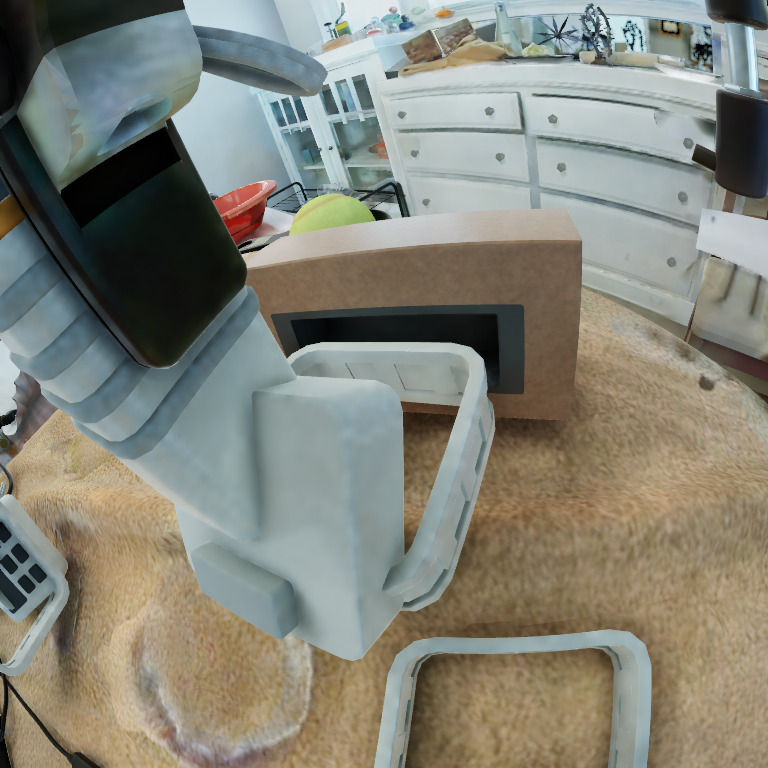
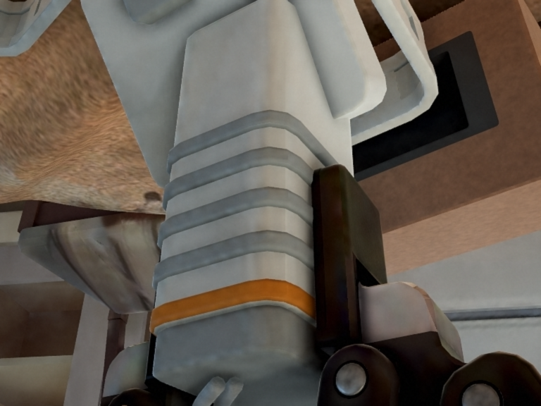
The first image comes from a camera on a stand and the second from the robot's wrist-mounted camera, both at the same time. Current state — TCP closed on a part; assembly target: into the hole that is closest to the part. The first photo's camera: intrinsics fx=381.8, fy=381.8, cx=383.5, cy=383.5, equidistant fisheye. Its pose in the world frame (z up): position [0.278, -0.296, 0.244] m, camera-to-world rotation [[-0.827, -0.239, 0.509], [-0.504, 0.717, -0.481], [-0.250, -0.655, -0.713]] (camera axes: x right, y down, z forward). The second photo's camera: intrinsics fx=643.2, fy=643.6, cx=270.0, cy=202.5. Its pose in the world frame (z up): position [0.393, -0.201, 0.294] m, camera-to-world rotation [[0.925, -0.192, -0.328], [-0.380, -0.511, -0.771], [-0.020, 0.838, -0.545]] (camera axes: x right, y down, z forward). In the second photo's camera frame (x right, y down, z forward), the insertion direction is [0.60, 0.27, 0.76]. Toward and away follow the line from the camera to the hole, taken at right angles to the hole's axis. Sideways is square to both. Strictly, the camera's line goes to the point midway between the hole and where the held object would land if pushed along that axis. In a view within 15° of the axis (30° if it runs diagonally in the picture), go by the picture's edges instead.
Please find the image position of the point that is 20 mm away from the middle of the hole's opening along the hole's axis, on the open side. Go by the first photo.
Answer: [371, 384]
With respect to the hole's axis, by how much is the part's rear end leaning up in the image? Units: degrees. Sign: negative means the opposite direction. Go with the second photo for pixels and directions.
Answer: 11
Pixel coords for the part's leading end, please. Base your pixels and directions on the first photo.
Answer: [393, 368]
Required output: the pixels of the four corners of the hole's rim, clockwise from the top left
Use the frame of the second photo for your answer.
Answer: [259, 140], [448, 50], [469, 126], [267, 209]
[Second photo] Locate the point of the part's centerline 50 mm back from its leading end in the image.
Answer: [259, 26]
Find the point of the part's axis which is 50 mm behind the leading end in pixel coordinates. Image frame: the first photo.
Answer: [334, 491]
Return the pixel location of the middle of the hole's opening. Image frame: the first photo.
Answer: [390, 350]
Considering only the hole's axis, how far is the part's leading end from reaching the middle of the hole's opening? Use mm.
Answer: 5.2 mm
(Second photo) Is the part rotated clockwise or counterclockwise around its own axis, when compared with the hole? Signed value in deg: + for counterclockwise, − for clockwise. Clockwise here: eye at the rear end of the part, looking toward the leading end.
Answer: 4
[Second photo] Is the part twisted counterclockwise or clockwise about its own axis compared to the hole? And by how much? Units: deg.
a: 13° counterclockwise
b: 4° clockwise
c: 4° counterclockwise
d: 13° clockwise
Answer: c
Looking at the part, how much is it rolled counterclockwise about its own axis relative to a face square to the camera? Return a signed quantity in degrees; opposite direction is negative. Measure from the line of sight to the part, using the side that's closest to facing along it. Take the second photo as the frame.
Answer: -22
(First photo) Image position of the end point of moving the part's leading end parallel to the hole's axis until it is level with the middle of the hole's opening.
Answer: [397, 360]
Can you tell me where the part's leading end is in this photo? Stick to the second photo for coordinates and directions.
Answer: [337, 121]
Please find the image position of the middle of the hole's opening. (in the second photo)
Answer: [352, 134]
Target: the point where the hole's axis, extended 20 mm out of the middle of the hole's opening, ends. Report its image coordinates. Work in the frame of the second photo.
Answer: [321, 113]
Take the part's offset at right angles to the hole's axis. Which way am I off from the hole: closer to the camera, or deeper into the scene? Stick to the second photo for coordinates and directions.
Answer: Deeper into the scene.
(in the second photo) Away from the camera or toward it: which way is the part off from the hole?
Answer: away
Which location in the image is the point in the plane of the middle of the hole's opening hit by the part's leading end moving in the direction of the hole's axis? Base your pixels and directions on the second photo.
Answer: [345, 126]
